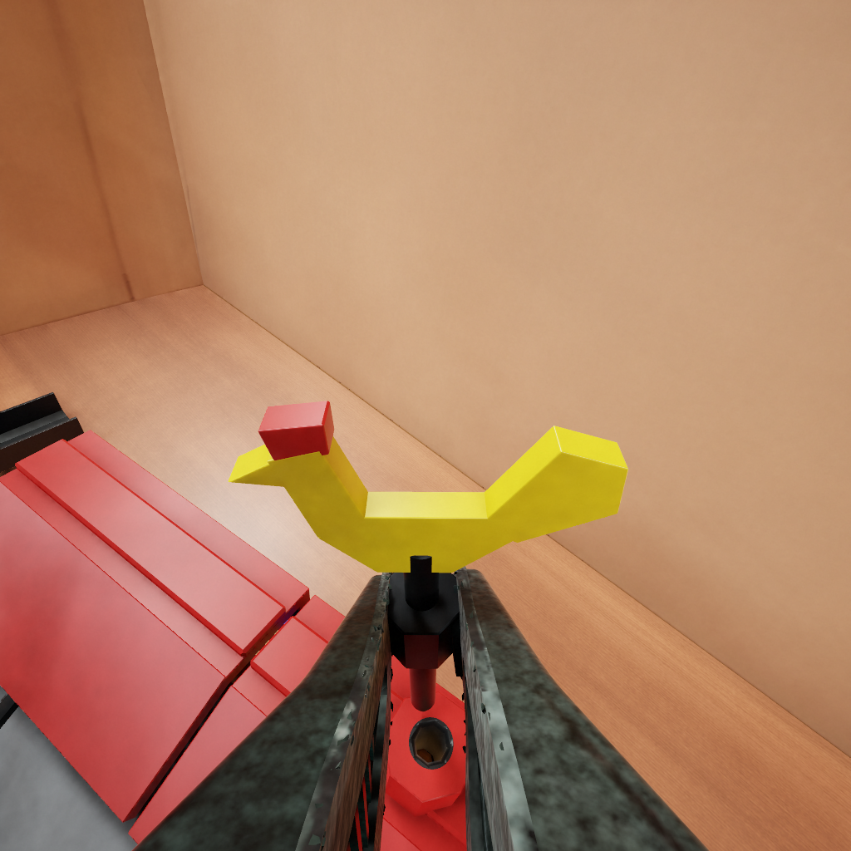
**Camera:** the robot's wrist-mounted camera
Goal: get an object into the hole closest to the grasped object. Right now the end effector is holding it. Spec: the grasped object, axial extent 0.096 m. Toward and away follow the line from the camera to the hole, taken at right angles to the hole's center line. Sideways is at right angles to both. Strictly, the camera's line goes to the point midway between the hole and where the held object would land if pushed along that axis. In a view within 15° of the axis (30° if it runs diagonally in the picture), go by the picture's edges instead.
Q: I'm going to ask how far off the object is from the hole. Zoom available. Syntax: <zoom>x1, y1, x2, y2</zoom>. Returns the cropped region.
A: <zoom>340, 630, 490, 780</zoom>
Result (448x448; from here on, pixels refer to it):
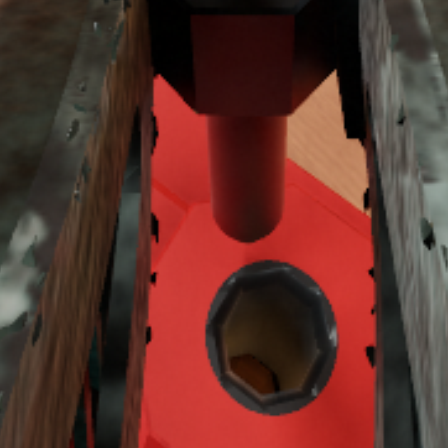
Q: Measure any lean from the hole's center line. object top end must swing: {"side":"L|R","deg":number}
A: {"side":"R","deg":7}
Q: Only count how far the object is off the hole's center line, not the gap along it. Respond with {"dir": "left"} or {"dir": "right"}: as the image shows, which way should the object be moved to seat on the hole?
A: {"dir": "right"}
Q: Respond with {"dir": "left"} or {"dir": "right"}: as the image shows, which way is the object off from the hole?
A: {"dir": "left"}
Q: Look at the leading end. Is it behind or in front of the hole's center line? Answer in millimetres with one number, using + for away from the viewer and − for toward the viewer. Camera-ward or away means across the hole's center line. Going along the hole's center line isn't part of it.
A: 5.5
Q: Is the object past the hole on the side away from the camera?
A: Yes
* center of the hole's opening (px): (271, 335)
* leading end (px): (247, 228)
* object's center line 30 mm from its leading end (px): (246, 72)
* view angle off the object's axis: 18°
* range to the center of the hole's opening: 14.1 cm
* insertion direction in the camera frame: [-0.12, 0.73, 0.67]
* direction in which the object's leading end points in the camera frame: [0.00, 0.75, 0.66]
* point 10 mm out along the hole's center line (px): (288, 297)
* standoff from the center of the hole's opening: 2.8 mm
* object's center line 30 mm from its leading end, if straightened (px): (299, 80)
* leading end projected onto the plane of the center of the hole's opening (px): (244, 239)
